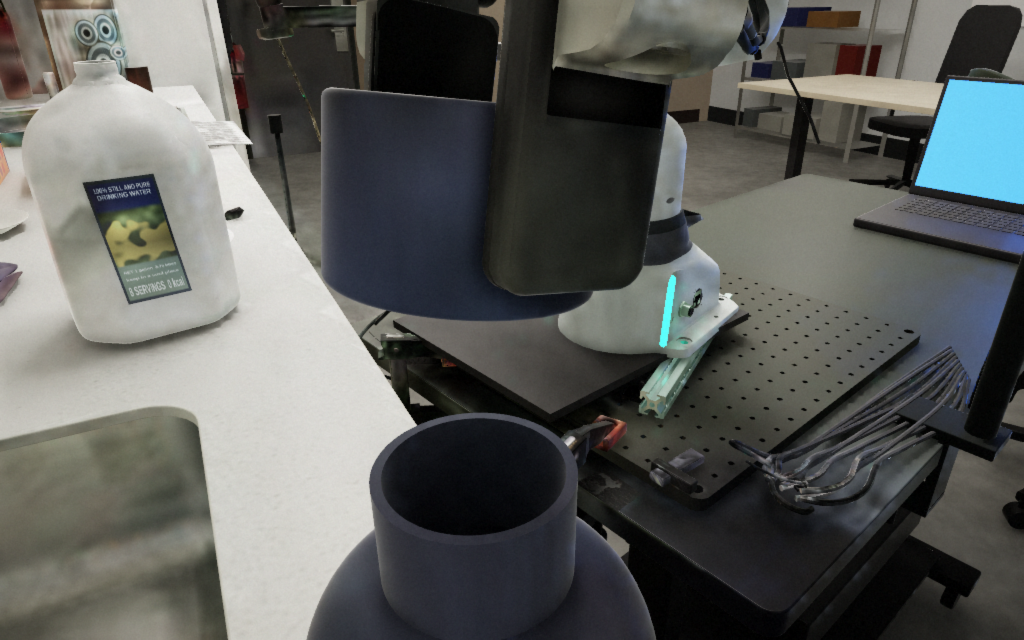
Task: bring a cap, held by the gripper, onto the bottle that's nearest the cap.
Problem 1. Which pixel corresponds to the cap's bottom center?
(459, 281)
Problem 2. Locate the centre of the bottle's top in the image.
(474, 469)
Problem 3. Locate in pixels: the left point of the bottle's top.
(368, 475)
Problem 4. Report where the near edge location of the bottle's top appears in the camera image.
(478, 545)
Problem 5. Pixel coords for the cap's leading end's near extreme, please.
(462, 323)
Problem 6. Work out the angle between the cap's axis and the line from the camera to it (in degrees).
75.2 degrees
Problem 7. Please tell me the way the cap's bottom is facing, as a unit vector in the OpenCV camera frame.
[-0.09, 0.95, 0.31]
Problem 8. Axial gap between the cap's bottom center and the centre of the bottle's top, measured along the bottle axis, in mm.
34.2 mm
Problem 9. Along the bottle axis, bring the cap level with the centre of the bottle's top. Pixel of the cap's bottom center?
(467, 457)
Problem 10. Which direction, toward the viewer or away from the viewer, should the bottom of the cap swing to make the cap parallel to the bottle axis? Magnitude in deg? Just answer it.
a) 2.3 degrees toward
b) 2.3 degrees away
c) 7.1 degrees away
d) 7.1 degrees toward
c
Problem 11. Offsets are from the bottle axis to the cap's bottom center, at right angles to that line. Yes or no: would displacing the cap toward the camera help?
Yes
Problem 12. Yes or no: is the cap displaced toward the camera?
No
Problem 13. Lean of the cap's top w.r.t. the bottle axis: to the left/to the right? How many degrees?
Right, 6.2 degrees
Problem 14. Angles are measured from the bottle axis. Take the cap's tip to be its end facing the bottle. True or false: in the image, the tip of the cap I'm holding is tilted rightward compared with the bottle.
False
